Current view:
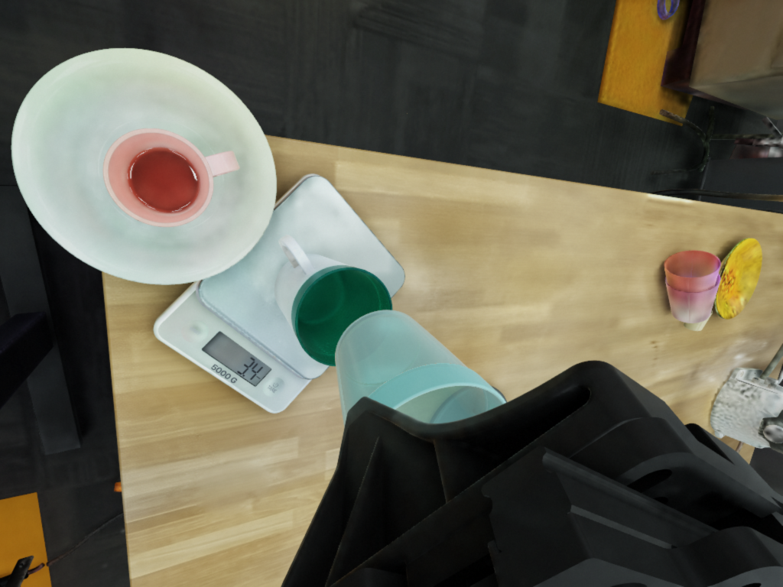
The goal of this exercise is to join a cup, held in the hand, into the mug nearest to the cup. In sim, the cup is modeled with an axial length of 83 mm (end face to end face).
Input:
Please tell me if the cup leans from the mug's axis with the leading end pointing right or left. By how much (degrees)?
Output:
7.9° right
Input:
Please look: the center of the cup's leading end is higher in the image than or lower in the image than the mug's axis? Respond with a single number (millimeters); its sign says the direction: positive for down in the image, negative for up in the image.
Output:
4
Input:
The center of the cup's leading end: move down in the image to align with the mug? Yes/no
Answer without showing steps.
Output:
no
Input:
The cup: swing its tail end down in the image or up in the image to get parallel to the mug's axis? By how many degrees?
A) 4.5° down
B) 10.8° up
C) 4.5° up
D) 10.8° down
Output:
B
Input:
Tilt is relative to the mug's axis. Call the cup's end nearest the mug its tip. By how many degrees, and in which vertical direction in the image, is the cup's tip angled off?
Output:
10.8° up
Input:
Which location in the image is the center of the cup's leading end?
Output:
(379, 348)
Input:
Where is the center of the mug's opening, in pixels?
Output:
(347, 318)
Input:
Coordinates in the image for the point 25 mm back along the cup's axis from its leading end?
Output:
(392, 373)
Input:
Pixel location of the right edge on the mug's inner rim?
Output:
(391, 311)
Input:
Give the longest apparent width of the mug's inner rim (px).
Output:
99
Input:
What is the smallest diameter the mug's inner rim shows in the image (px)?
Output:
87
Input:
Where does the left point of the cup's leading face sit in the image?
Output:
(334, 353)
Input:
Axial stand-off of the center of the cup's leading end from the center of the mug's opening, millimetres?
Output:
52 mm
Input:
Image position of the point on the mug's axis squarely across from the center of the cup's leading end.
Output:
(377, 343)
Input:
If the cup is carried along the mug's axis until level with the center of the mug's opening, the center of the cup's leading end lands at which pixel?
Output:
(348, 323)
